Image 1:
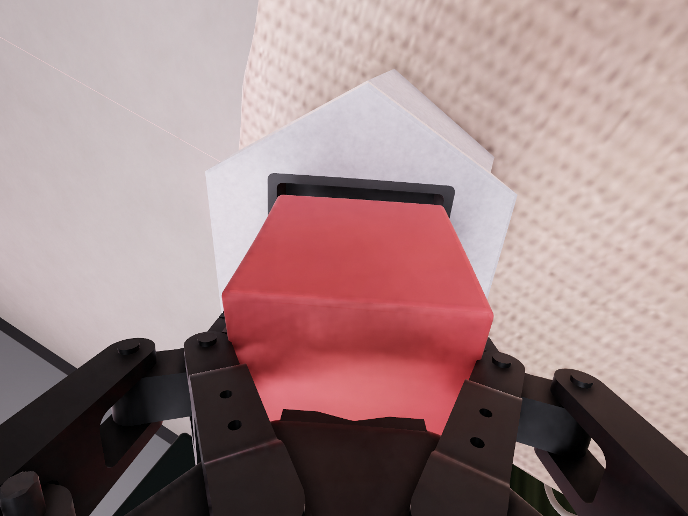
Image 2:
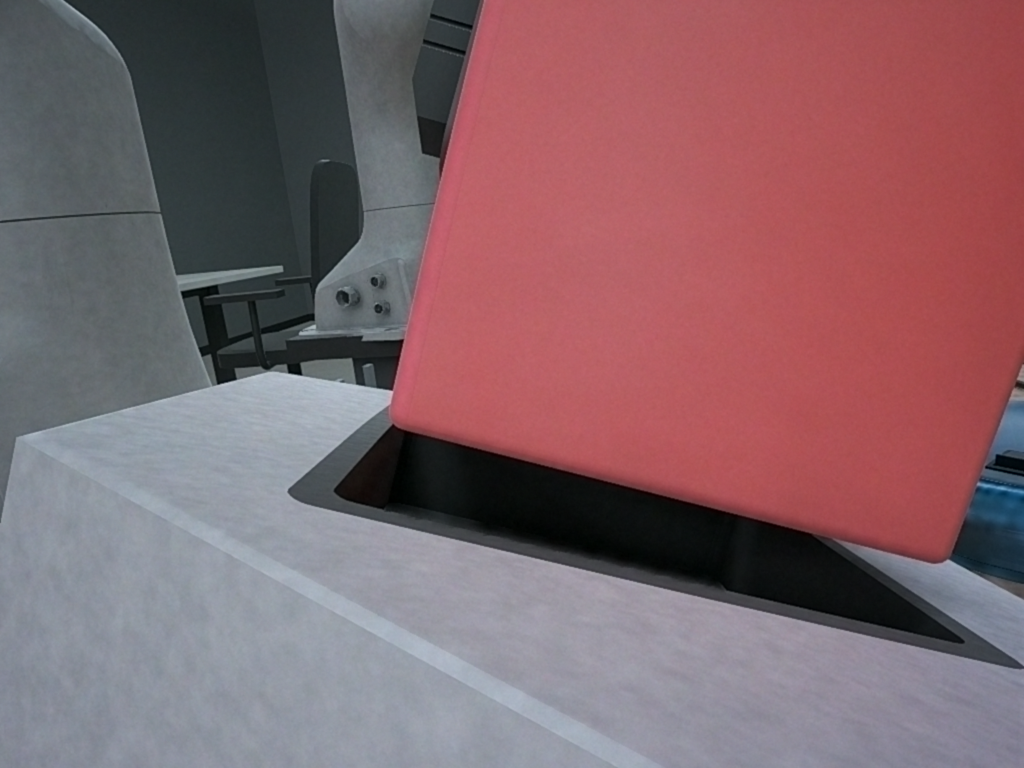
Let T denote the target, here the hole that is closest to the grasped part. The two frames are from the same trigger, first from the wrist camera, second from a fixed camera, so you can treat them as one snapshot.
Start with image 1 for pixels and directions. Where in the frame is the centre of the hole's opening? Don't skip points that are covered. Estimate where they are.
(353, 263)
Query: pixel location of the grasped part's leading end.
(354, 269)
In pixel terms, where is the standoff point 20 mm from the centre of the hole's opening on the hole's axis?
(351, 284)
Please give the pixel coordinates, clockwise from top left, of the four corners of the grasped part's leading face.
(275, 192), (444, 204), (417, 331), (281, 321)
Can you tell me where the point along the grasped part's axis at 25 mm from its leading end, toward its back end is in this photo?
(353, 301)
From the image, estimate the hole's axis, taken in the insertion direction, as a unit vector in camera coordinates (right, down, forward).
[0.06, -0.46, 0.89]
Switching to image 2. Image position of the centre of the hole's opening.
(605, 489)
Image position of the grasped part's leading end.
(621, 433)
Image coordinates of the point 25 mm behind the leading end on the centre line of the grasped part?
(664, 289)
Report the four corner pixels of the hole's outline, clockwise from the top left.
(408, 405), (740, 485), (980, 650), (325, 497)
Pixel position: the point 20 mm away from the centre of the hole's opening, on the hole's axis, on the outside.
(636, 373)
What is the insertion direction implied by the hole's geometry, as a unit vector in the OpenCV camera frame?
[-0.24, 0.97, 0.09]
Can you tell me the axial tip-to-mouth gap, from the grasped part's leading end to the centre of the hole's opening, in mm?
9
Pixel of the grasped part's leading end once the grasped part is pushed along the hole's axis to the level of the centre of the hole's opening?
(607, 487)
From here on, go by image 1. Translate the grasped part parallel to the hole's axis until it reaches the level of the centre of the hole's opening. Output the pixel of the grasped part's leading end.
(354, 259)
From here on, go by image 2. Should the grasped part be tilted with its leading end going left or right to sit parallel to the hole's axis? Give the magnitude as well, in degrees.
2 deg right
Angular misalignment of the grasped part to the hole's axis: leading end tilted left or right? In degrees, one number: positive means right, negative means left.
-2
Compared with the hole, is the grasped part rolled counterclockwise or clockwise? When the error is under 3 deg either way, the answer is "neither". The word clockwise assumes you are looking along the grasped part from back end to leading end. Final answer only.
neither
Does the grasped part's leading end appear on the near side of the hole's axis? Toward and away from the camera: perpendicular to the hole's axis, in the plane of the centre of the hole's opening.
no
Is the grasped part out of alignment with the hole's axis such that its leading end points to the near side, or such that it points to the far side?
far side
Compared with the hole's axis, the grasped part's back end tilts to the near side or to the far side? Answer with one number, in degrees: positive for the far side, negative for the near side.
-3
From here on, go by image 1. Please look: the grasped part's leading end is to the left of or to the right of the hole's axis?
right
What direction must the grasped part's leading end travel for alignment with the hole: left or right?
left
